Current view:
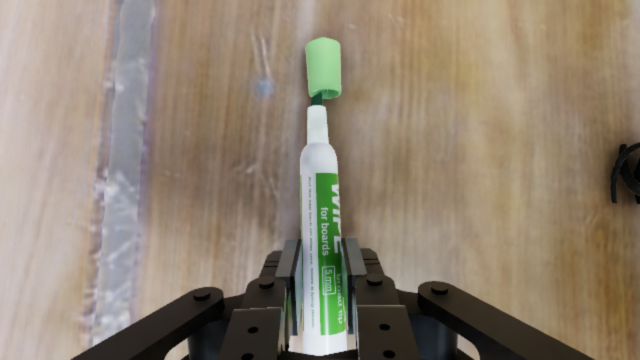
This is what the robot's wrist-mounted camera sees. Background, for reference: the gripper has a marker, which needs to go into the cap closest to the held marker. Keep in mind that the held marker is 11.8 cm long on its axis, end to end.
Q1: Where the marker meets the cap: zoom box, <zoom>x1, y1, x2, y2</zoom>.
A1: <zoom>230, 10, 380, 160</zoom>
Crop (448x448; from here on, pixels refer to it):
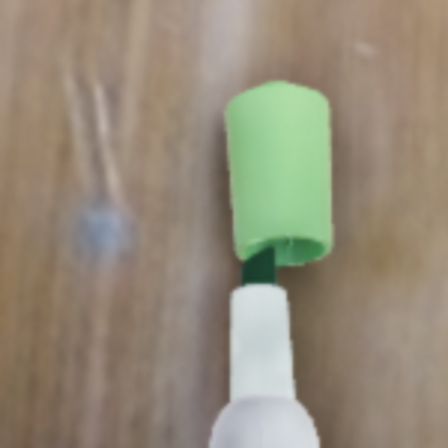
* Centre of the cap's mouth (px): (284, 251)
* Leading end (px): (263, 247)
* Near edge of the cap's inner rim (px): (283, 237)
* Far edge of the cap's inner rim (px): (284, 264)
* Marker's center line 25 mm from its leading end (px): (269, 415)
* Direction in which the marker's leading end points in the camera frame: [-0.03, -0.99, 0.10]
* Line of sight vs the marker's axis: 70.9°
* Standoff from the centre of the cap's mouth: 0.0044 m
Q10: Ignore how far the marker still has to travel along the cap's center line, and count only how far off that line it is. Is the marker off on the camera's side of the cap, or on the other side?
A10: the camera's side
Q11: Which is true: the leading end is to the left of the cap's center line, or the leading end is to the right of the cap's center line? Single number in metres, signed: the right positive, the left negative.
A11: -0.0031
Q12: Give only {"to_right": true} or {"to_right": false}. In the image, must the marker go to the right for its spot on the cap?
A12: {"to_right": true}
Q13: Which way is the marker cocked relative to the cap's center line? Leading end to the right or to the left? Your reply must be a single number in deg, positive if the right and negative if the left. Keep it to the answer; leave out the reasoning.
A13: +0.8
